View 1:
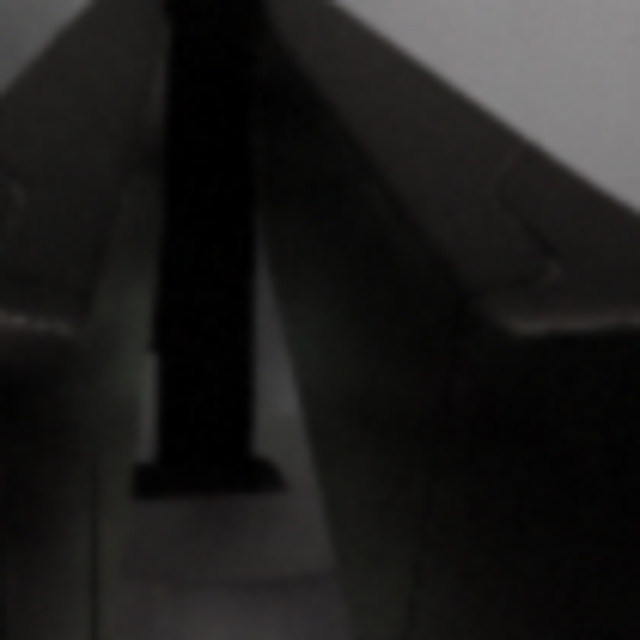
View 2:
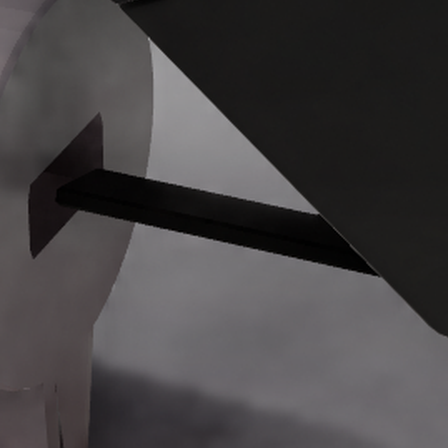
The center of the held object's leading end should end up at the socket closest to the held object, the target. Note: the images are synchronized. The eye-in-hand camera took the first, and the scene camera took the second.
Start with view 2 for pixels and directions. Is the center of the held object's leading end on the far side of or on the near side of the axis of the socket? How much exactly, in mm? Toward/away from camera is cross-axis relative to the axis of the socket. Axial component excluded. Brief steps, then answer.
View 2: leading end at (75, 185), socket at (66, 184)
View 1: leading end at (204, 468), socket at (202, 477)
Let g be the gap along the axis, d the offset away from view 2's camera, and s the offset downward in view 2
s ≈ -0.1 mm
In view 2 it looks 0.7 mm out along the axis: 0.92 g + 0.39 d = 0.7
In view 1 it looks 0.1 mm across the axis (right is positive): -0.95 d + 0.31 s = 0.1
Solving: g = 0.8 mm, d = -0.1 mm
=> 0.1 mm to the near side
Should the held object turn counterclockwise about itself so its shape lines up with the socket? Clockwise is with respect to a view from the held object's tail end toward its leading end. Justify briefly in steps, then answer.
Across its leading end, its midline runs from (74, 195) to (76, 176)
Matched to the socket, that would run from (75, 193) to (74, 177)
So it's rolled about 18° clockwise
=> yes
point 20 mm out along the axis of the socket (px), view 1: (210, 249)
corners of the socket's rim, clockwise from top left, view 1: (115, 464), (267, 455), (293, 490), (131, 501)
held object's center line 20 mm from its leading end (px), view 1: (206, 240)
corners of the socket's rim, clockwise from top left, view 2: (102, 108), (103, 181), (30, 263), (27, 187)
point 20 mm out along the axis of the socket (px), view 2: (294, 236)
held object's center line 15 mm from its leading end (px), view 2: (246, 223)
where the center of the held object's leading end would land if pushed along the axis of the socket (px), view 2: (66, 183)
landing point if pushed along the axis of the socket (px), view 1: (203, 477)
